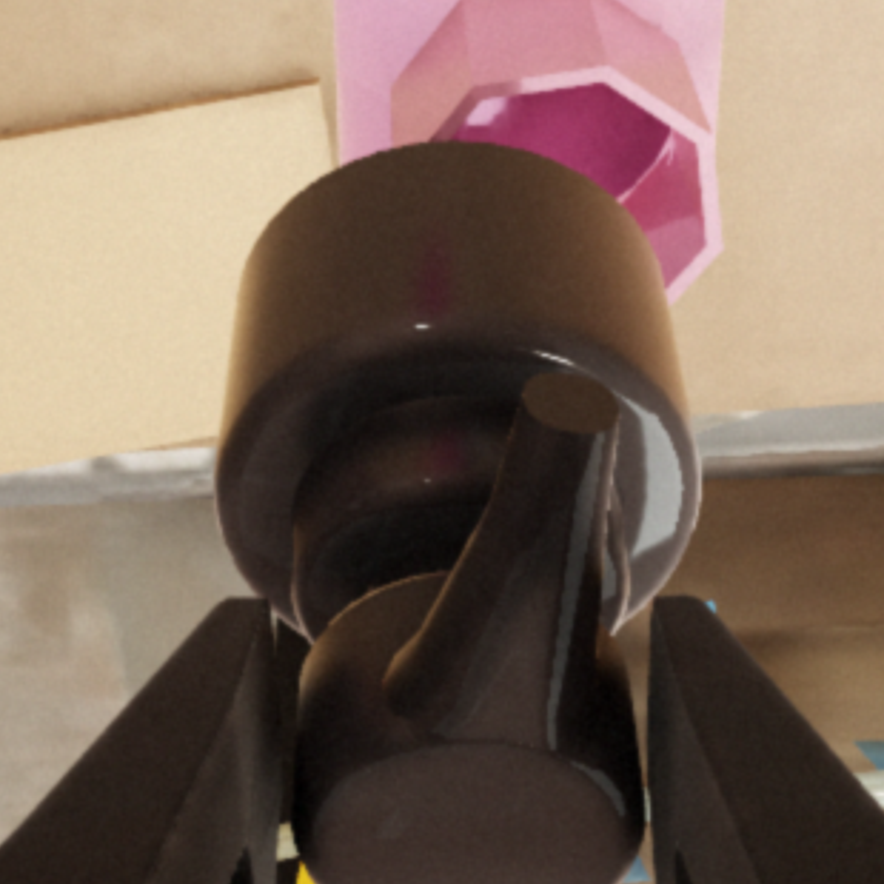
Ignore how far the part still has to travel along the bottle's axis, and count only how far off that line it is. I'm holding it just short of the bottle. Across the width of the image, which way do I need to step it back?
To the right.
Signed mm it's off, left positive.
10.2 mm
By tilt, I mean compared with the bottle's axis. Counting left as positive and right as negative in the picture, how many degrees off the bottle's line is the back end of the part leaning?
1.6°
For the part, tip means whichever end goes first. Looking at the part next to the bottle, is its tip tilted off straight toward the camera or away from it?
Its tip is tilted off toward the camera.
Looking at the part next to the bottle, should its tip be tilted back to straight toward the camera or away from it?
Its tip should be tilted back away from the camera.
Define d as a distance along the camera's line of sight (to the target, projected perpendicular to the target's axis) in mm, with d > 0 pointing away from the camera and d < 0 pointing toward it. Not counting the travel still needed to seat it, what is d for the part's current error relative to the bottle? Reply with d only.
1.6
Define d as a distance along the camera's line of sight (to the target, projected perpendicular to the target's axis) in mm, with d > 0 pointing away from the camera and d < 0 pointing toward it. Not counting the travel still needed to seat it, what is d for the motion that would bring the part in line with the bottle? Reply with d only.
-1.6
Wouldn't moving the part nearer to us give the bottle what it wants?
Yes
